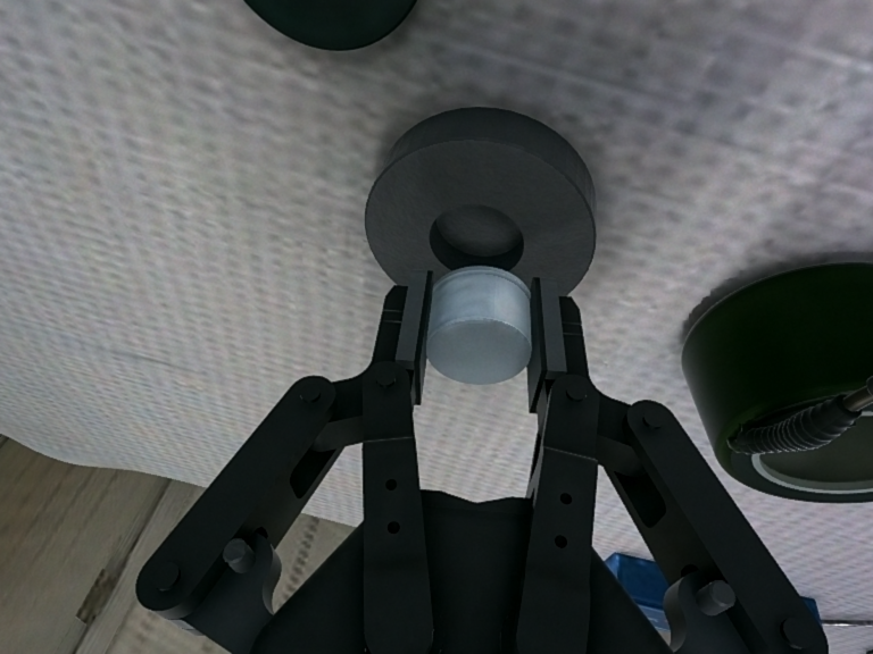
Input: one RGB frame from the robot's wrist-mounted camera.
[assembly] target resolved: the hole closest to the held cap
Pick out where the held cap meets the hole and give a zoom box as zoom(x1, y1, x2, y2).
zoom(310, 110, 590, 390)
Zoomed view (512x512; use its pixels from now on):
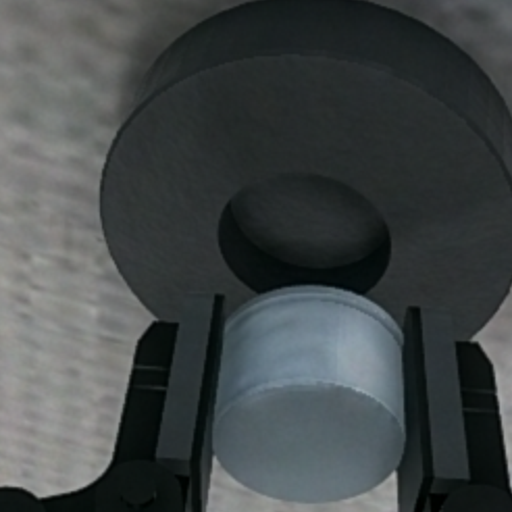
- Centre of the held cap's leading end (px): (310, 356)
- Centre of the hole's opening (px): (303, 245)
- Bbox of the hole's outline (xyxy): [217, 172, 391, 308]
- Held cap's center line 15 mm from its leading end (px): (308, 419)
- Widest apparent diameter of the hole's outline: 175 px
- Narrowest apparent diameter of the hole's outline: 134 px
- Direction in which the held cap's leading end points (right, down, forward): [0.08, -0.74, 0.66]
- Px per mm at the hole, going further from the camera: 3.8
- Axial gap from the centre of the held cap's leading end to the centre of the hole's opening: 30.0 mm
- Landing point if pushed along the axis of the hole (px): (331, 246)
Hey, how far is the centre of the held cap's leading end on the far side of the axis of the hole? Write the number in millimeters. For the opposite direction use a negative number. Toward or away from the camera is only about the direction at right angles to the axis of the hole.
-0.9
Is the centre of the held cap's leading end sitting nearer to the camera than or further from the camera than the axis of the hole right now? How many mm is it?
0.9 mm nearer
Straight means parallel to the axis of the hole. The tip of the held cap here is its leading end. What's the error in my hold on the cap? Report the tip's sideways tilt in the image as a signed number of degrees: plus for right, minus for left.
-6°
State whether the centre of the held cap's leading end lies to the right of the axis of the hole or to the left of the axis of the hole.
Right
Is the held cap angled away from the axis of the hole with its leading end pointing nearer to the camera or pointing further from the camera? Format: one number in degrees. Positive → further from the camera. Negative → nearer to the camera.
+2
